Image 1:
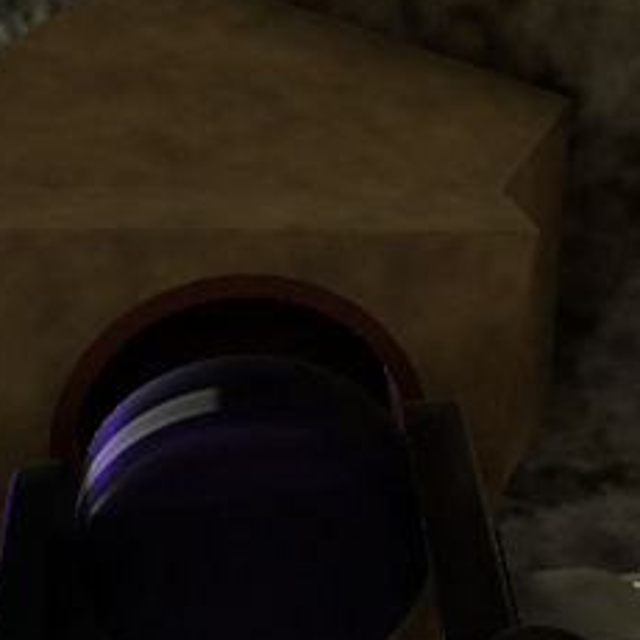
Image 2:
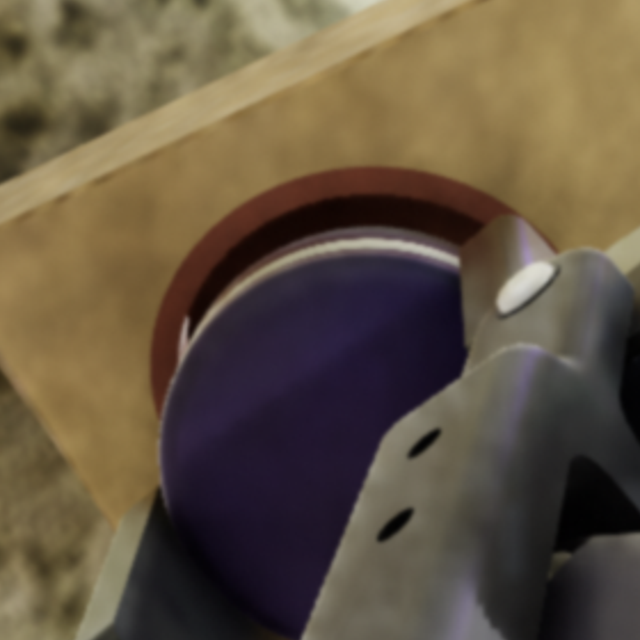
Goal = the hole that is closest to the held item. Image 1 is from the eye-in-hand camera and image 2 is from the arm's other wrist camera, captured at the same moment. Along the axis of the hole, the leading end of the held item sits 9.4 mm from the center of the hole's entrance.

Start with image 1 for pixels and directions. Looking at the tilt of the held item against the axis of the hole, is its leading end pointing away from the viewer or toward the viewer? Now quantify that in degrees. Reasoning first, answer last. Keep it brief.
Leading end at (248, 491)
10 mm back along its center line: (251, 548)
If it were straight, that would be at (258, 536)
The difference has a component of 10.2 px away from the viewer
At about 7.41 px/mm, that's 10.2 / 7.41 = 1.4 mm
Its rear end leans asin(1.4 / 10) = 8° that way, so its leading end points toward the viewer
Answer: Toward, 8 degrees
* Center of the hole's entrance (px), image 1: (241, 451)
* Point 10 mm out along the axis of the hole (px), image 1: (250, 492)
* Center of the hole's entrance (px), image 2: (374, 378)
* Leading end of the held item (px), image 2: (371, 417)
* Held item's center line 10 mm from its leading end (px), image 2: (369, 450)
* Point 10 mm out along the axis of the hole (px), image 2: (372, 423)
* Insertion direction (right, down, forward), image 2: [0.05, -0.42, 0.91]
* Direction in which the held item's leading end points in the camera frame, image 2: [0.06, -0.26, 0.96]
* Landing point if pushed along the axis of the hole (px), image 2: (373, 376)
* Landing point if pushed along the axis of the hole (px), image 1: (240, 453)
